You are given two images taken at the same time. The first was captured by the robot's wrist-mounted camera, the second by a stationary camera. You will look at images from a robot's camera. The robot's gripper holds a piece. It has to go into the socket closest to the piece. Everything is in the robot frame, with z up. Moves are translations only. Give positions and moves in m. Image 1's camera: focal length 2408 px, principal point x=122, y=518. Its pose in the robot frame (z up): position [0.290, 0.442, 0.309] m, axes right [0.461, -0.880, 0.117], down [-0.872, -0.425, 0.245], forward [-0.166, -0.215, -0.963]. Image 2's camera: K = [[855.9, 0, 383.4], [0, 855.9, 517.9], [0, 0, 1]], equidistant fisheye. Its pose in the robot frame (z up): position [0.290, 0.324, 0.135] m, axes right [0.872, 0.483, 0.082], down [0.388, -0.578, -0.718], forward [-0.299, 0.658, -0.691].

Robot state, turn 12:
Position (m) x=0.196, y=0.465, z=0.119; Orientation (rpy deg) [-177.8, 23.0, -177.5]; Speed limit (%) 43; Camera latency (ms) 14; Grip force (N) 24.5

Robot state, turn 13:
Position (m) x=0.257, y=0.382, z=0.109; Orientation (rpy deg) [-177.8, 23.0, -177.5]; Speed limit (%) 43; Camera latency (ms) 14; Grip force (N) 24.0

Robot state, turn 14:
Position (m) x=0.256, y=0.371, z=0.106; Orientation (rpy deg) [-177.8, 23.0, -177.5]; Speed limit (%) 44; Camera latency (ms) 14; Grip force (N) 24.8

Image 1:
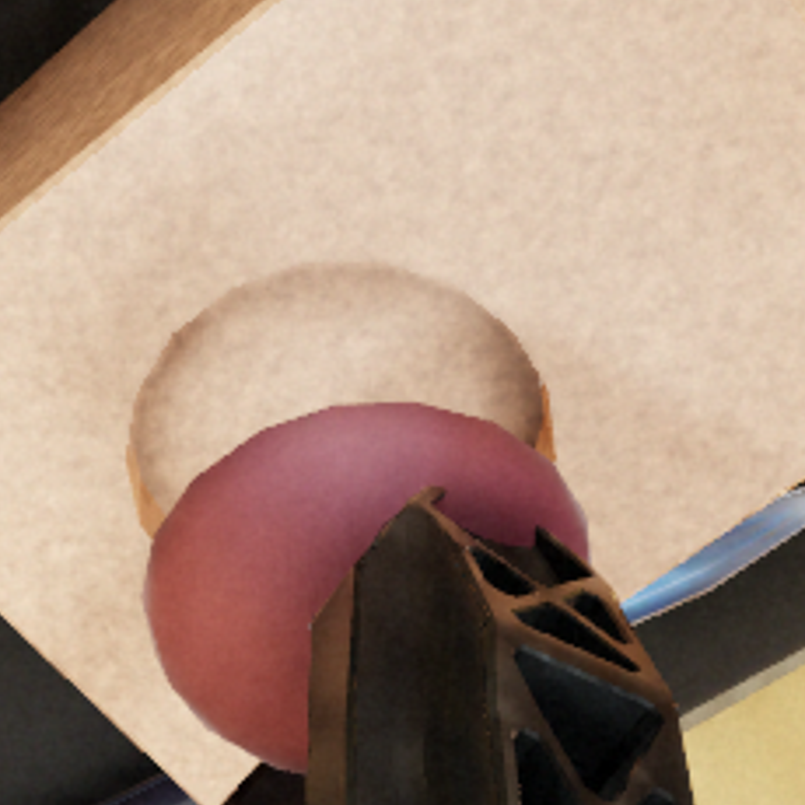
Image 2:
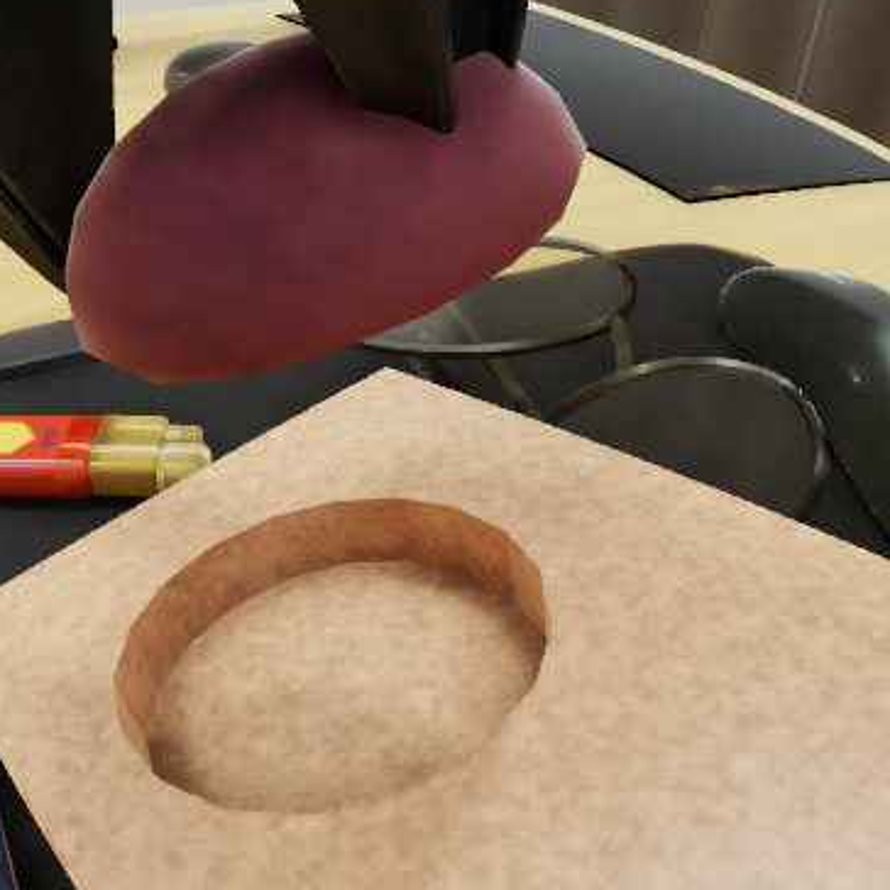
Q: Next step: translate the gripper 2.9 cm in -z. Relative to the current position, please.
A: x=0.000, y=0.000, z=-0.029
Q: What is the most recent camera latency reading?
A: 14 ms
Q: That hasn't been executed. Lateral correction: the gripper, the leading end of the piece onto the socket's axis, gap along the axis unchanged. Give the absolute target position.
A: x=0.249, y=0.366, z=0.104
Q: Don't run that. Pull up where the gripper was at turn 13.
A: x=0.257, y=0.382, z=0.109
